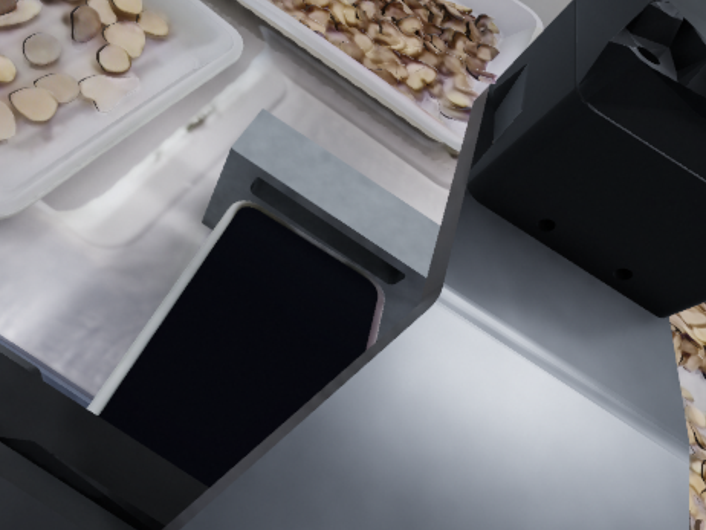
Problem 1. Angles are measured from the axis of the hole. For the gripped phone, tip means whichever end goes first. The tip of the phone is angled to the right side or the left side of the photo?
It is angled to the left side.
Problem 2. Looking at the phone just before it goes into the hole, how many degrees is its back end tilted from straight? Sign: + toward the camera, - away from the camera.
+17°
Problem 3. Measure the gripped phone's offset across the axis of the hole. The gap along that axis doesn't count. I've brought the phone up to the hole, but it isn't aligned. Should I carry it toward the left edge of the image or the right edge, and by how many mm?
The right edge, 3.2 mm
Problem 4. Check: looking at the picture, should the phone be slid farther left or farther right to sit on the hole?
Farther right
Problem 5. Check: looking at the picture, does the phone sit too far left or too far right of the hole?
Too far left
